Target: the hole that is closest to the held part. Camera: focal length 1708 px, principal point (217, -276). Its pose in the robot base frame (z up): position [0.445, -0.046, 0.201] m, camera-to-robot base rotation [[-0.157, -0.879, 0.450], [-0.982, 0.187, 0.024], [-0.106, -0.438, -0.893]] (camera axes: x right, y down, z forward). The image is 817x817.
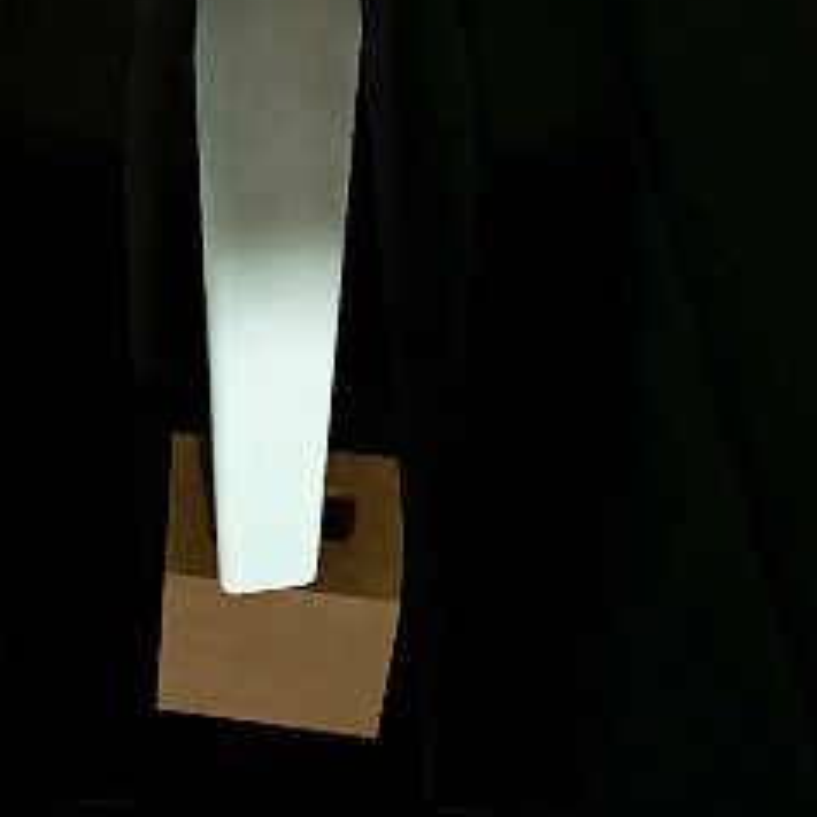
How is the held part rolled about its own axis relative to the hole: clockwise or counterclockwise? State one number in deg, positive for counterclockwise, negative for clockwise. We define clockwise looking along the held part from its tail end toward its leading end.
+14

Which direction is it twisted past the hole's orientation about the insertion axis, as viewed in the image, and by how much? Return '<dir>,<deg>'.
counterclockwise,14

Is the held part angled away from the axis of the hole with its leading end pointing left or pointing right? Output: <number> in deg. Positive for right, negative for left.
+1

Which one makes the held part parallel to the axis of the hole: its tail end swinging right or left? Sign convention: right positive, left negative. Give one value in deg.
+1

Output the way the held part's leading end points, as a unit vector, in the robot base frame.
[-0.28, 0.13, -0.95]

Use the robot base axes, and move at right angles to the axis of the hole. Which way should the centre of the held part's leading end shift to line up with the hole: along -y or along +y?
-y

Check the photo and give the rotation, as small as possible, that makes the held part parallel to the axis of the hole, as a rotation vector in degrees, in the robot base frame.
[2, 5, 0]

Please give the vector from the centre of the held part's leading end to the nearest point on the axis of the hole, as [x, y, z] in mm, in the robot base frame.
[4.9, -3.6, -2.5]

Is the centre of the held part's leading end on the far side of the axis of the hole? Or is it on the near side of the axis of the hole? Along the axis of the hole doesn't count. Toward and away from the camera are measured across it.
near side

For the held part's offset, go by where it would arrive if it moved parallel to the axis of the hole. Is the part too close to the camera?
Yes.

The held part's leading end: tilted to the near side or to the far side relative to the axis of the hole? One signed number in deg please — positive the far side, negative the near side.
+5

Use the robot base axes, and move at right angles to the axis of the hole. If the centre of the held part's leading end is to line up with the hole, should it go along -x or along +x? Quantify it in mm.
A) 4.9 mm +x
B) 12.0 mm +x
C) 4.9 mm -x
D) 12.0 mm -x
A

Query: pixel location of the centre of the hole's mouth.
(300, 510)

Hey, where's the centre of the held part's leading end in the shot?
(267, 569)

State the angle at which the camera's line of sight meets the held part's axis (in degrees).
17

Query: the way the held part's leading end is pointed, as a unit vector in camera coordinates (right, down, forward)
[0.02, 0.68, 0.73]

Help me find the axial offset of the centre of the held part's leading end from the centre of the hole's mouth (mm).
2.4

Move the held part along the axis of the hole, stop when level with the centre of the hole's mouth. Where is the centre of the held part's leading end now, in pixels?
(267, 582)

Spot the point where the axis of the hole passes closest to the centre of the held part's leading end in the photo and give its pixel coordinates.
(301, 497)

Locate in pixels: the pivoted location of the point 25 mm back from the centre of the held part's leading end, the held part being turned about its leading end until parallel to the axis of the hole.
(275, 424)
